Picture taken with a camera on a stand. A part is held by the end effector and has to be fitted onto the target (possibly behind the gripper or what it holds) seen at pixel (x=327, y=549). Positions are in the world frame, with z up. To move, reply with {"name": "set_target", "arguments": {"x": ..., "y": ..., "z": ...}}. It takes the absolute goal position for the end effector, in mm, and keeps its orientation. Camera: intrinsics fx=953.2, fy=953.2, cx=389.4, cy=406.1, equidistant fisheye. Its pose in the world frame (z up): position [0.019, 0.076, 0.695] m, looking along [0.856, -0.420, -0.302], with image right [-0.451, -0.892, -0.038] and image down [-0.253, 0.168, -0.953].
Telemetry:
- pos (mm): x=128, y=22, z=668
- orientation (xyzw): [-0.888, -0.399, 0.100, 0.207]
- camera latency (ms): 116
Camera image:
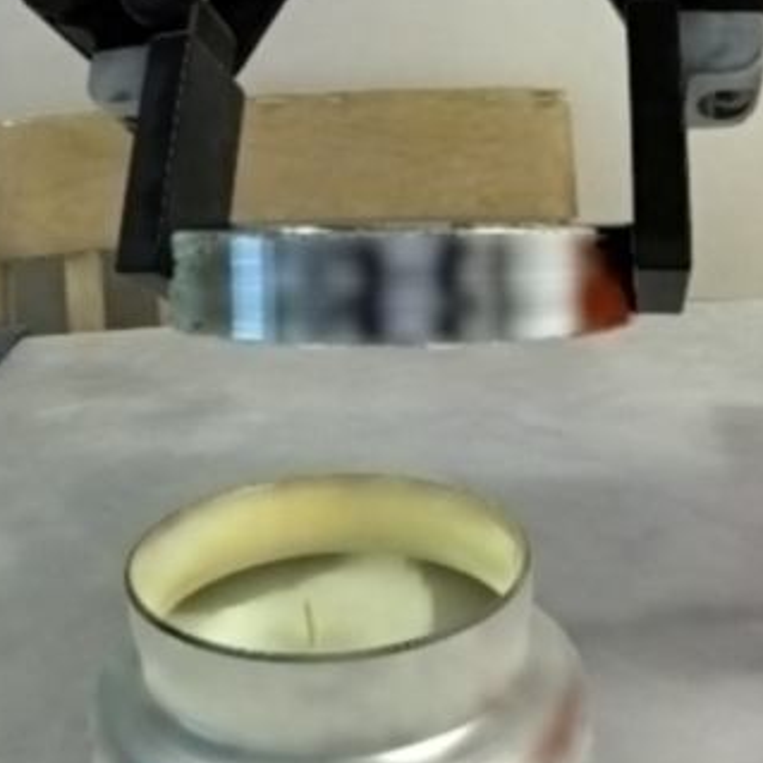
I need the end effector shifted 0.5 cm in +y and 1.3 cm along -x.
{"name": "set_target", "arguments": {"x": 115, "y": 27, "z": 668}}
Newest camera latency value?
116 ms
